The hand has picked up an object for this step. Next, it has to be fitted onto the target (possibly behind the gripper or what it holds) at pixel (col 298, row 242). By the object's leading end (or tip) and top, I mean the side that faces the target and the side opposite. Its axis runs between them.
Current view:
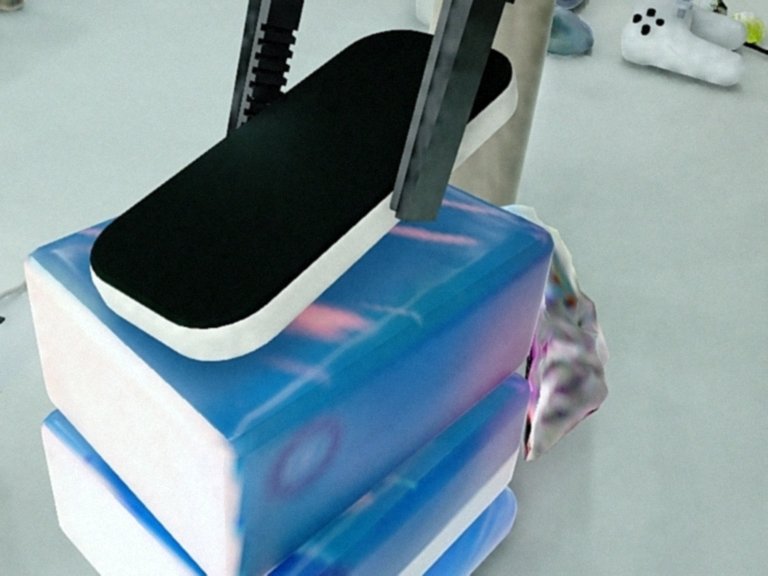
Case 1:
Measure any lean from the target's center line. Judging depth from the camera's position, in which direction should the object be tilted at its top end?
Away from the camera's position
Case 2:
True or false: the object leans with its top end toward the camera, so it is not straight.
True
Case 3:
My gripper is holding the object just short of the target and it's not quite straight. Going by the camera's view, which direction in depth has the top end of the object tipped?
Toward the camera
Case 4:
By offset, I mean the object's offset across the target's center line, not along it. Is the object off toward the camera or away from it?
toward
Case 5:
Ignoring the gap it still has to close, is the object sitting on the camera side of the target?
Yes
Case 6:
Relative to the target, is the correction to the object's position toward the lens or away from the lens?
Away from the lens
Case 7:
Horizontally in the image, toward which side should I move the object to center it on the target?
The left.
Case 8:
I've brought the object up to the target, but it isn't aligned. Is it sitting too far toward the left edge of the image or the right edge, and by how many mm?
The right edge, 6.5 mm
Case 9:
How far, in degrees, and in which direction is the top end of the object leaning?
16° to the left
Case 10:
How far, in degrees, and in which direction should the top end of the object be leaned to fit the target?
16° to the right
